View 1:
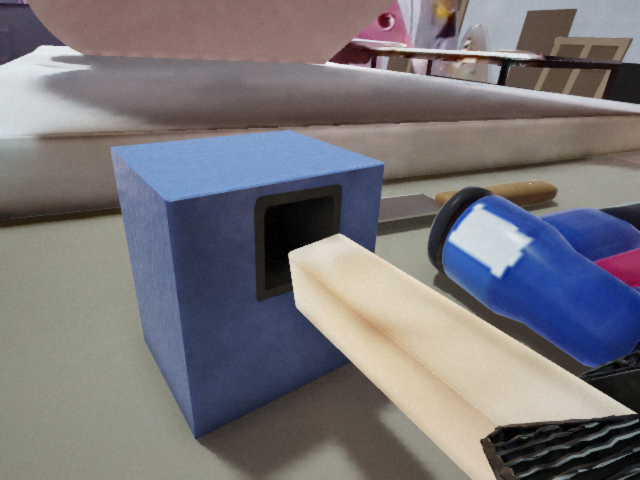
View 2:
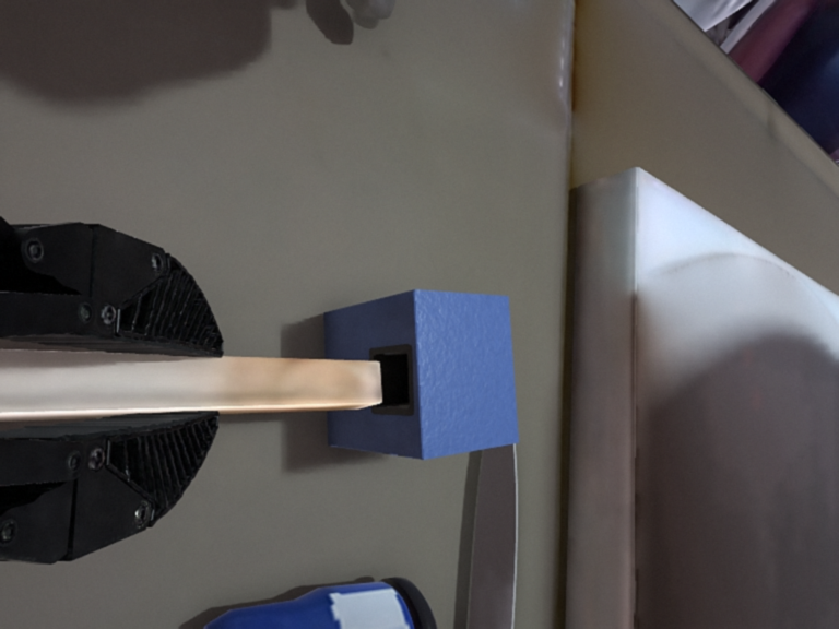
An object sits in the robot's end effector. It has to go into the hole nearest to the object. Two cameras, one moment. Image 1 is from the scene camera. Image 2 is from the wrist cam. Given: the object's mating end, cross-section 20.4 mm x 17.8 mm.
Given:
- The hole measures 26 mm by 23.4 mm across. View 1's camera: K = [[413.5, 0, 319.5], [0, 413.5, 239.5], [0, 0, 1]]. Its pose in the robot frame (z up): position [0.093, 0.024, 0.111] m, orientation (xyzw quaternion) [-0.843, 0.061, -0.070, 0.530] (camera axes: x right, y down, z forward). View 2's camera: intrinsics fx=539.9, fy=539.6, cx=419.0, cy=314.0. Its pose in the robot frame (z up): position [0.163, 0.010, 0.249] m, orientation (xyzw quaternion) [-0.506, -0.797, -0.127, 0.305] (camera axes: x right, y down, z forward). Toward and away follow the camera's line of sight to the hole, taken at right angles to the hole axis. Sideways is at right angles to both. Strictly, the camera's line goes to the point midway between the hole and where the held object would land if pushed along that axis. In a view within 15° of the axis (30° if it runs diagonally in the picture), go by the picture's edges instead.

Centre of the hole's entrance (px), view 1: (300, 242)
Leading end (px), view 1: (317, 269)
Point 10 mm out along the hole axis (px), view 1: (320, 255)
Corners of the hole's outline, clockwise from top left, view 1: (263, 207), (334, 193), (329, 270), (265, 291)
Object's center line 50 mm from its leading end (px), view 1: (452, 380)
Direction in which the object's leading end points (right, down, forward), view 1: [-0.54, -0.39, 0.75]
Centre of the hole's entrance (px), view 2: (390, 380)
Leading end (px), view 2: (369, 385)
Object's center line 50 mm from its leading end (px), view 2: (256, 385)
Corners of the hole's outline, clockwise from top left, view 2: (372, 354), (407, 350), (410, 408), (374, 407)
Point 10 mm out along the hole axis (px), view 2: (370, 381)
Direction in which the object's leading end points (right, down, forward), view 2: [0.79, 0.08, 0.61]
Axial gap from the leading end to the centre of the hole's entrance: 6.3 mm
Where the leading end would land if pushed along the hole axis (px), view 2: (382, 384)
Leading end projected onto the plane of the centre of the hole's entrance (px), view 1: (304, 260)

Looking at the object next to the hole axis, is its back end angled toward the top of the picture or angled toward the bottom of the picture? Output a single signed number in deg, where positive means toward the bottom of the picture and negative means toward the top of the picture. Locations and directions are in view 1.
+2

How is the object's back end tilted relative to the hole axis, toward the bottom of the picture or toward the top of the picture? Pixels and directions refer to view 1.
Down

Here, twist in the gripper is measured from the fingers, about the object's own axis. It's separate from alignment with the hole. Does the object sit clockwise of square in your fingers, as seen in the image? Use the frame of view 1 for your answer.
No

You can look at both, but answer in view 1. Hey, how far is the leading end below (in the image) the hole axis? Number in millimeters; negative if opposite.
+3.6

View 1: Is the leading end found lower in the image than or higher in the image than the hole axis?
Lower

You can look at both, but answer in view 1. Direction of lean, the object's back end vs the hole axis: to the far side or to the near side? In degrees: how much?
Near side, 2°

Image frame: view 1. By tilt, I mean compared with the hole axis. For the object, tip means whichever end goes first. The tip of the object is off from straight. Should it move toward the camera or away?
toward

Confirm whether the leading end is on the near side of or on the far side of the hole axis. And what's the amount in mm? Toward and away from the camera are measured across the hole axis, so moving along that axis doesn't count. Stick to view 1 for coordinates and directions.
Far side, 5.7 mm

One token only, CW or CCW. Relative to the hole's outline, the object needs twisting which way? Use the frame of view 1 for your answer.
CW

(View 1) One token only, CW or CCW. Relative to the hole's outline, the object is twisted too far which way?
CCW

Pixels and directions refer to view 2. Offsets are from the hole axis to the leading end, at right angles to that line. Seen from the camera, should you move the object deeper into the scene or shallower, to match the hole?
Shallower

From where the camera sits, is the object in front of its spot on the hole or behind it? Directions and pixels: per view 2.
behind

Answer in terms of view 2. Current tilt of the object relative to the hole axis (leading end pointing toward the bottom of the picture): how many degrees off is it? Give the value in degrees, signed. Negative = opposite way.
+3

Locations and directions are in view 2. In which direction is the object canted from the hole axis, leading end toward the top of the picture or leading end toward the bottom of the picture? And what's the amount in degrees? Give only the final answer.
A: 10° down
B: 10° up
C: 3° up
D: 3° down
D
